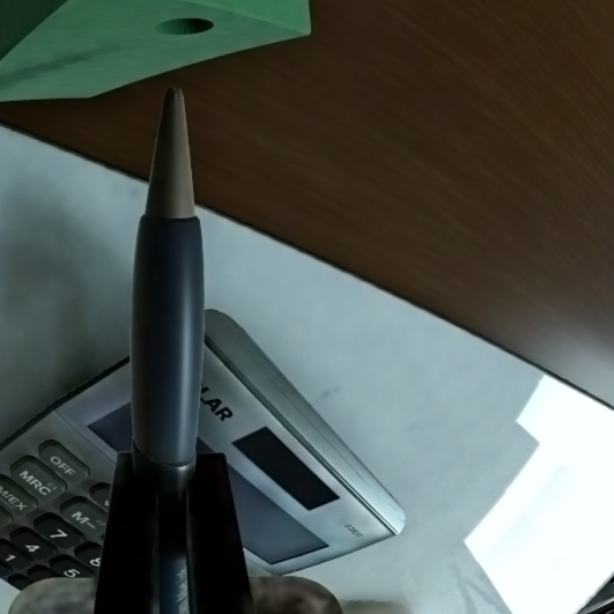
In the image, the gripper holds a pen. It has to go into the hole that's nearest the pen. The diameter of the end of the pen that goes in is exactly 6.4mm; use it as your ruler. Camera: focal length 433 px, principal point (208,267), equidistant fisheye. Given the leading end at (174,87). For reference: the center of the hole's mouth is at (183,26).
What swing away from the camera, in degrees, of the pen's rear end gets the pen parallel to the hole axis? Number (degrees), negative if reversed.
-1
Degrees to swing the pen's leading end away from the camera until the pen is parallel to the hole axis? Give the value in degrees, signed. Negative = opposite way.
1
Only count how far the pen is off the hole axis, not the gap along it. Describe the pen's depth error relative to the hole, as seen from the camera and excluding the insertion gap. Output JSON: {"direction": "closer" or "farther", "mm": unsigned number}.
{"direction": "farther", "mm": 3}
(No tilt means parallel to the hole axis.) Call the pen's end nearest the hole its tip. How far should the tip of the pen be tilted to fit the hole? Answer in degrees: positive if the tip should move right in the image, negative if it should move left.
-7°
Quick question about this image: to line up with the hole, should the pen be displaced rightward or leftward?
It should be displaced rightward.
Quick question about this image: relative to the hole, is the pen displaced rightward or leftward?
It's displaced leftward.
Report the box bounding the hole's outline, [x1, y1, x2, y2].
[154, 18, 213, 34]
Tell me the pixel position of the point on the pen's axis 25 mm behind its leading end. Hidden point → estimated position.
(165,277)
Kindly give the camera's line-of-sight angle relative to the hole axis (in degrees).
73
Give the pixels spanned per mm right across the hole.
8.2
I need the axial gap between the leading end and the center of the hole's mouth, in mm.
7
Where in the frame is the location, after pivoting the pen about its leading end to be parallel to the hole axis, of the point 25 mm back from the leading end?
(187,277)
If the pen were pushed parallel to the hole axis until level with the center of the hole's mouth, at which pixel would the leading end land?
(171,33)
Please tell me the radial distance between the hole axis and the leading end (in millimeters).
3
